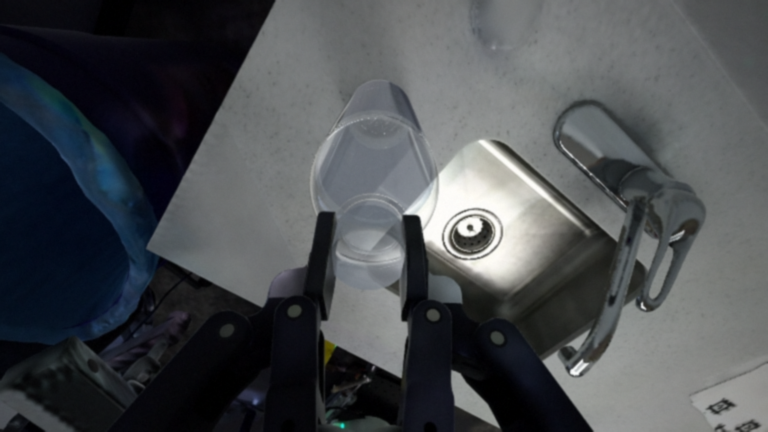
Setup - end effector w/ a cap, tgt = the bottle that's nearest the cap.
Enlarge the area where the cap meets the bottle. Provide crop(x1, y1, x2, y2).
crop(280, 140, 420, 280)
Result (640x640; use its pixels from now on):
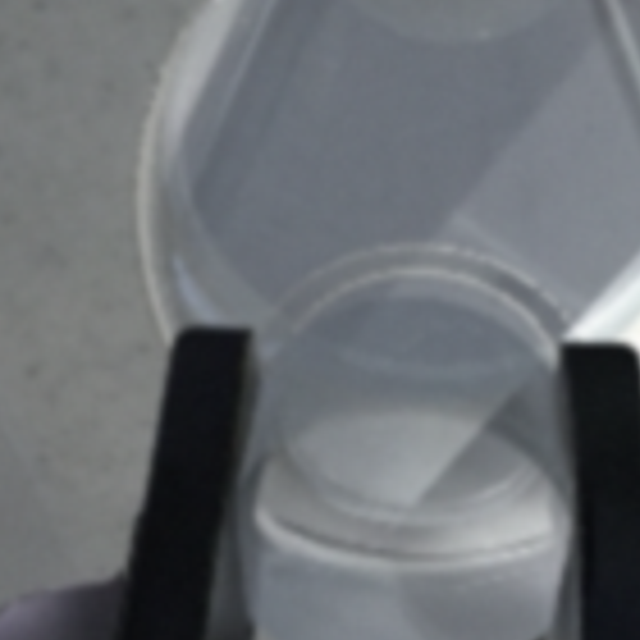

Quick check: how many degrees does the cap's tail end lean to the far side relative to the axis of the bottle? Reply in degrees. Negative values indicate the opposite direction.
2

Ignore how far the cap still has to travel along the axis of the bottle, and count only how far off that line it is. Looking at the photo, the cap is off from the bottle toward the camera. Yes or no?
No

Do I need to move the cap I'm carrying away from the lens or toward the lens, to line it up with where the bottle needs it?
I need to move it toward the lens.
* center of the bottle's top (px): [418, 417]
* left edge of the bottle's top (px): [238, 405]
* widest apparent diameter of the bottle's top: 357 px
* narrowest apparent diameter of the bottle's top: 306 px
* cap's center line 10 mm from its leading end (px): [406, 502]
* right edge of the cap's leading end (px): [567, 447]
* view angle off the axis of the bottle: 31°

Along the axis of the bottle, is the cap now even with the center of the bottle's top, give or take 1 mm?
yes
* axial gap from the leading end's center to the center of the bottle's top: 1 mm
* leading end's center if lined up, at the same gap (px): [418, 422]
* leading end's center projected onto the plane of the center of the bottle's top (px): [409, 433]
